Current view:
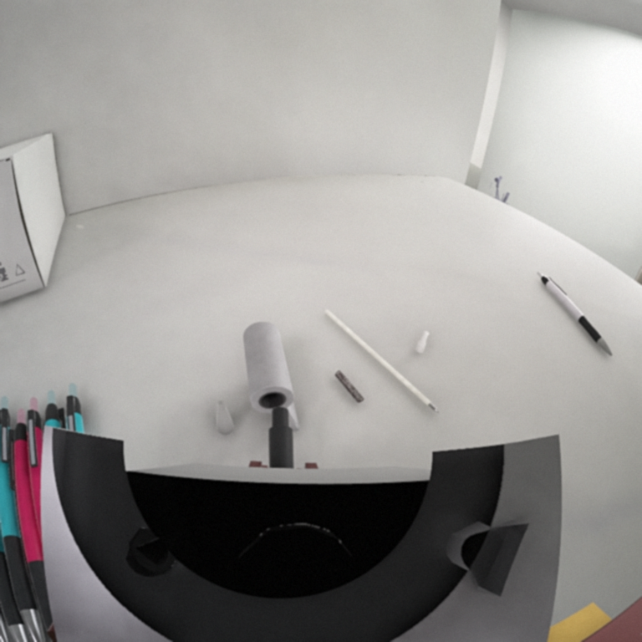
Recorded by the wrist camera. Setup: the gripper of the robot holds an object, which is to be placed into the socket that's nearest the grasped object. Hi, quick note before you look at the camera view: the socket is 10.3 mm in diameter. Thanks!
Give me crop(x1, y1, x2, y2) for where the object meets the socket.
crop(210, 350, 350, 490)
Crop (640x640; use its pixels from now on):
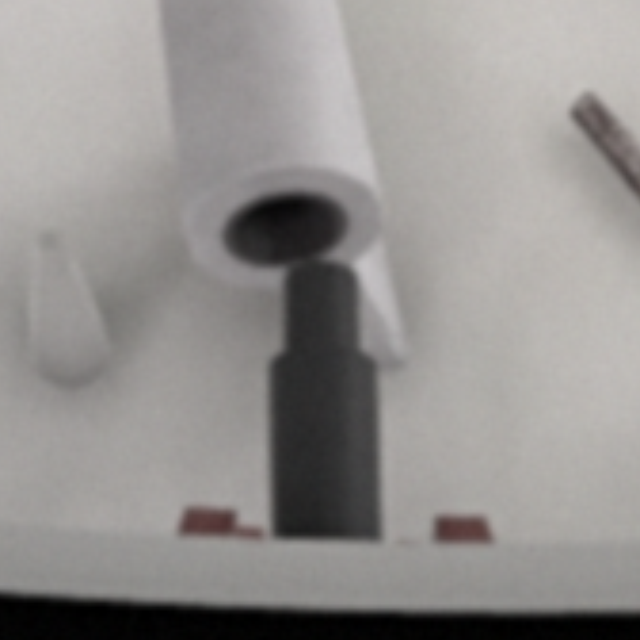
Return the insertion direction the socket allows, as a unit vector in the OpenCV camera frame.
[-0.24, -0.62, 0.75]
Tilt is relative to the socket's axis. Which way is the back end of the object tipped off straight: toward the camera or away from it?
The back end is tipped away from the camera.
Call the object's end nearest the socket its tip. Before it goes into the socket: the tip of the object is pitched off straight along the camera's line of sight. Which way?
Toward the lens
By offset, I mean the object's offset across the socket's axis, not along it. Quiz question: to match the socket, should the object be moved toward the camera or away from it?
Away from it
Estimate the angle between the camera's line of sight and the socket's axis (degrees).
53 degrees
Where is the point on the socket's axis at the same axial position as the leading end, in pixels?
(302, 319)
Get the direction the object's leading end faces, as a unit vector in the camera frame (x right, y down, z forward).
[-0.08, -0.69, 0.72]
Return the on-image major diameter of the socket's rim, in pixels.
109 px
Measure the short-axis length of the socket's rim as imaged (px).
66 px
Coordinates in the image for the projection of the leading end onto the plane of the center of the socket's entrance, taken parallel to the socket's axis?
(302, 190)
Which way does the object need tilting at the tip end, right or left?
Left
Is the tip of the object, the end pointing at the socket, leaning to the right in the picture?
Yes
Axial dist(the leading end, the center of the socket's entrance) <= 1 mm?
no
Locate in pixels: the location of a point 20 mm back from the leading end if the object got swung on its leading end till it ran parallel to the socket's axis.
(363, 478)
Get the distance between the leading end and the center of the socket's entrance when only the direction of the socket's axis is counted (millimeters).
10.3 mm
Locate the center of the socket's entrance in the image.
(285, 230)
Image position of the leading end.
(321, 280)
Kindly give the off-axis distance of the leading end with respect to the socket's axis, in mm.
6.0 mm
